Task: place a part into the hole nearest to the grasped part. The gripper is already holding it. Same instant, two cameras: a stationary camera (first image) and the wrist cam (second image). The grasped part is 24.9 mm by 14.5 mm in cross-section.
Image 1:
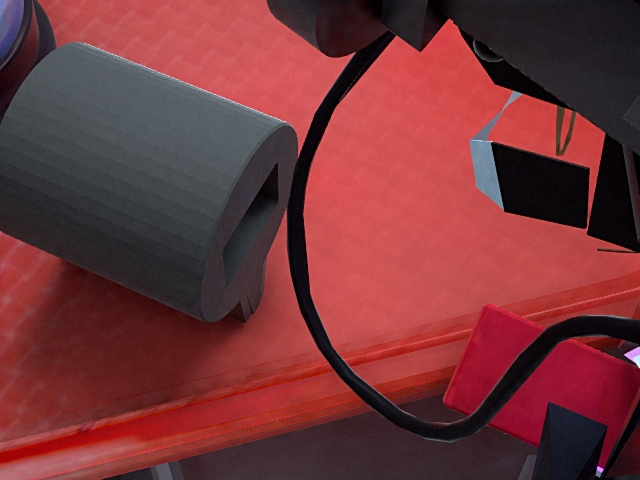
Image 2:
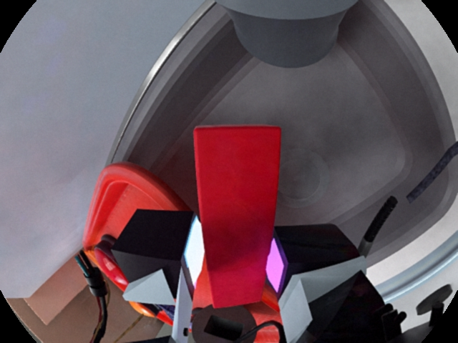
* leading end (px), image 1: (463, 353)
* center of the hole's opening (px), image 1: (251, 224)
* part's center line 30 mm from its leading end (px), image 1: (587, 407)
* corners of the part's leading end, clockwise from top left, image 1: (483, 303), (487, 302), (442, 405), (441, 401)
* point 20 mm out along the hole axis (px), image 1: (328, 256)
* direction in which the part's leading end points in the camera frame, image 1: [-0.91, -0.39, 0.11]
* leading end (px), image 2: (235, 295)
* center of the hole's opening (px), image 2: (224, 328)
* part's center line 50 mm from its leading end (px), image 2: (235, 220)
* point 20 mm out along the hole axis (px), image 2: (223, 321)
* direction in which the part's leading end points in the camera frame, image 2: [0.02, 0.95, 0.30]
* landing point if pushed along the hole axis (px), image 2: (234, 323)
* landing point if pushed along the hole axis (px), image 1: (241, 258)
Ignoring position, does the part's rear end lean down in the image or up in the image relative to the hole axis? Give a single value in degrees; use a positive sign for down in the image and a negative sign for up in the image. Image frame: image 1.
1
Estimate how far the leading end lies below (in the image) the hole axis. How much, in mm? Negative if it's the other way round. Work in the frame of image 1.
8.4
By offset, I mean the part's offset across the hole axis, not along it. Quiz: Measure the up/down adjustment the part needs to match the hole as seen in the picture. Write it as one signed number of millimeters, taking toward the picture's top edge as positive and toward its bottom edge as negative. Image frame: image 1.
+8.4 mm
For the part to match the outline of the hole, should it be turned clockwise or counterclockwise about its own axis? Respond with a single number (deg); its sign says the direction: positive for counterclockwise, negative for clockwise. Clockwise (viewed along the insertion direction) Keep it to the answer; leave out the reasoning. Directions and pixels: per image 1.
-28
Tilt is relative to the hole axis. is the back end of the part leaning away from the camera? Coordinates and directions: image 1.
yes
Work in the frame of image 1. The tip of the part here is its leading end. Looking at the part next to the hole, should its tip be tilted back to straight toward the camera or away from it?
Its tip should be tilted back away from the camera.
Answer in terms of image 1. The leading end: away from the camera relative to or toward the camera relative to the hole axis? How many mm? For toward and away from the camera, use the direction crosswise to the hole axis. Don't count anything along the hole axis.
away, 2.8 mm
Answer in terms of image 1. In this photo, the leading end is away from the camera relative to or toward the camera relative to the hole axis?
away
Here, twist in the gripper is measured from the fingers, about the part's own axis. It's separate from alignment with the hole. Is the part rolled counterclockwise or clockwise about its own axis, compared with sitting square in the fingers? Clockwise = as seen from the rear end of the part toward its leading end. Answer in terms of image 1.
counterclockwise
